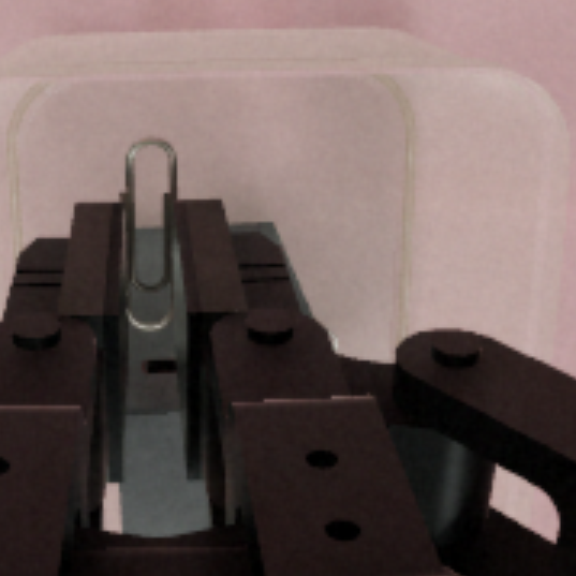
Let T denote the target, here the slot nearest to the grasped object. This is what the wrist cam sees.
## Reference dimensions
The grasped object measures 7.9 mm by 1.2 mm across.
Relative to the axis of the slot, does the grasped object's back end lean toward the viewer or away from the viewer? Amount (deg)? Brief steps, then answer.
If it were straight, the grasped object would be seen about 67° from end-on
It's seen about 65° from end-on
Its back end leans 67 - 65 = 2° toward the viewer, so its leading end points away from the viewer
Answer: Toward, 2 degrees
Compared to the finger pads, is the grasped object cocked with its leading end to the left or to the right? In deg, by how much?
0 degrees
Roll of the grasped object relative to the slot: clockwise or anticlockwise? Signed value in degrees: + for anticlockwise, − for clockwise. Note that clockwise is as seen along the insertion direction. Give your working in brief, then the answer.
Across its leading end, its midline runs from x=129, y=331 to x=172, y=329
Matched to the slot, that would run from x=129, y=330 to x=172, y=329
So it's rolled about 2° anticlockwise
Answer: 2
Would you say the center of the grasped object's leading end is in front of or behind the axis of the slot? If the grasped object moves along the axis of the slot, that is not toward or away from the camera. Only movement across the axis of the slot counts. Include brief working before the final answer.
Leading end at x=151, y=330, slot at x=181, y=365
Gap along the axis ≈ 9.2 mm
Pushed straight in, it lands at x=153, y=388
Its miss has a component of 21.9 px toward the viewer
Scale that way ≈ 2.9 px/mm
Offset = 21.9 / 2.9 = 7.6 mm
Answer: In front
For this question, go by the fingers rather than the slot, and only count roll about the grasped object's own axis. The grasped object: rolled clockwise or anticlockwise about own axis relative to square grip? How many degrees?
Anticlockwise, 3 degrees
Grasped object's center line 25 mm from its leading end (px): x=147, y=162
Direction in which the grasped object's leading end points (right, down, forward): [0.02, 0.95, 0.32]
